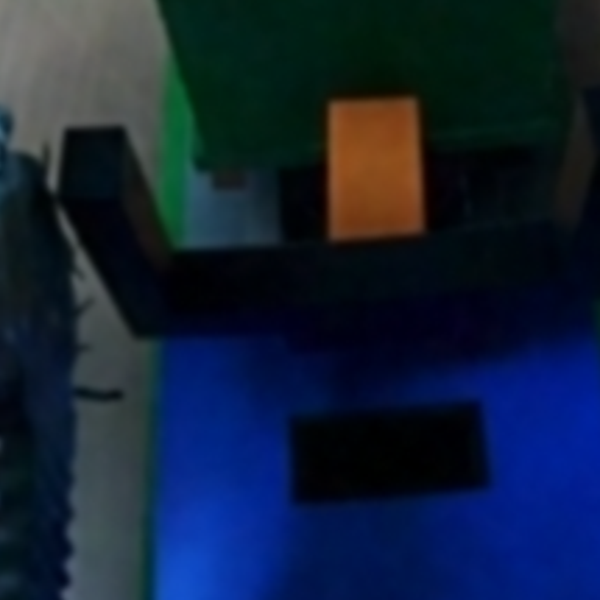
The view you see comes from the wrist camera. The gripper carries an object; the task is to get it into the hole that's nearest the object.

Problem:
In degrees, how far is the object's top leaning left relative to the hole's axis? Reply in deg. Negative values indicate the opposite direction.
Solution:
0
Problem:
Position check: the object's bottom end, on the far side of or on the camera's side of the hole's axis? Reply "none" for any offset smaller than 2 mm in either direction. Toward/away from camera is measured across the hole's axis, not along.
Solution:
far side
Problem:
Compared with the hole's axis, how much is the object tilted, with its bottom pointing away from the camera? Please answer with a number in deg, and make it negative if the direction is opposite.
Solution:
-1
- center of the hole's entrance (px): (387, 453)
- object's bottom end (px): (370, 326)
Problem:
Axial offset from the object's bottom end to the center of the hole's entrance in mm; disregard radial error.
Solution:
Hard to tell from nearly end-on: about 0 to 12 mm. A look from the side would settle it.
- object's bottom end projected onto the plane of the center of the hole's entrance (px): (372, 345)
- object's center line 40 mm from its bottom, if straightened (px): (353, 167)
